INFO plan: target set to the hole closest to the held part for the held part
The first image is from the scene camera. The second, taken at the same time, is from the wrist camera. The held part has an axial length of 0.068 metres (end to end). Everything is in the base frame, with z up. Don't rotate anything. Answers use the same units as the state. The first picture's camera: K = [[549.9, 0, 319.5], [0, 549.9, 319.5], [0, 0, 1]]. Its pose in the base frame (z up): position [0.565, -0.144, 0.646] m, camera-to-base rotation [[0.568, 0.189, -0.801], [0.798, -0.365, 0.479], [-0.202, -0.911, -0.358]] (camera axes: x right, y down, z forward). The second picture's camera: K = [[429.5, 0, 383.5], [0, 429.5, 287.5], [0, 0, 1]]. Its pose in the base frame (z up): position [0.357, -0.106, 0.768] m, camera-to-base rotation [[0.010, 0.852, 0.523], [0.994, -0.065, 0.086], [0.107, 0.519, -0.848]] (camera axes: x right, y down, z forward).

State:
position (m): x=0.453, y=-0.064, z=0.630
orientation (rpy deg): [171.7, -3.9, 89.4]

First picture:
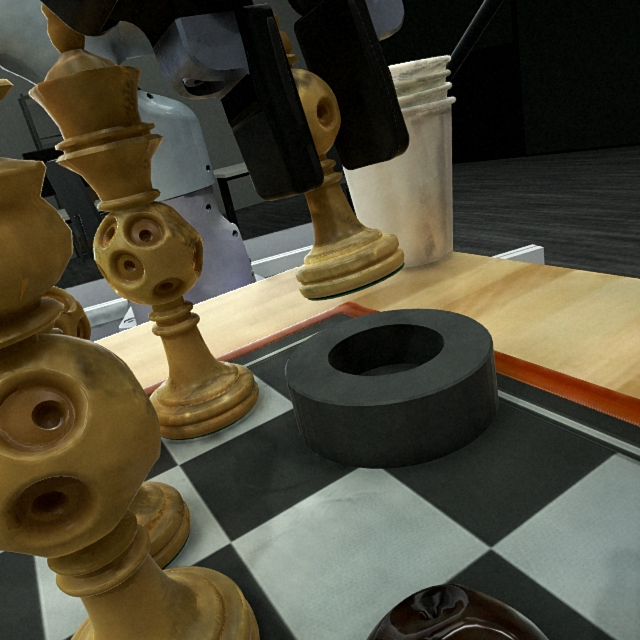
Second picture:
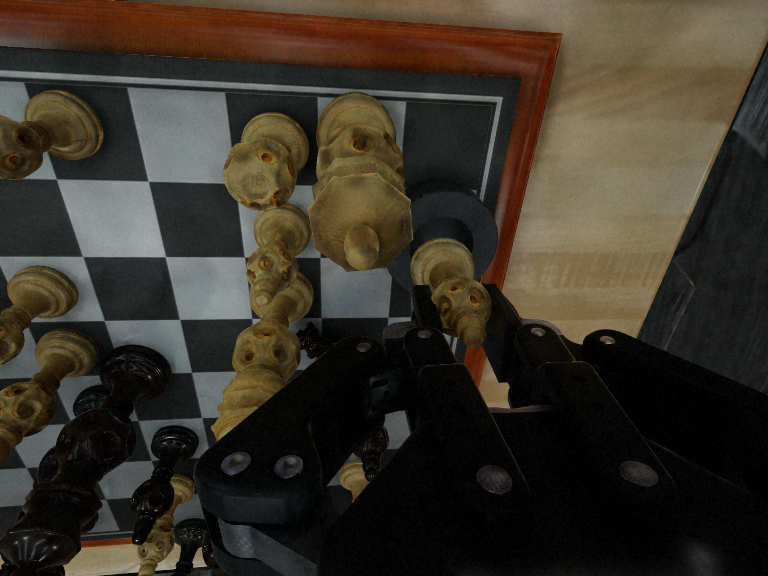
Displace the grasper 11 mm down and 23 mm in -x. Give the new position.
x=0.430, y=-0.064, z=0.619
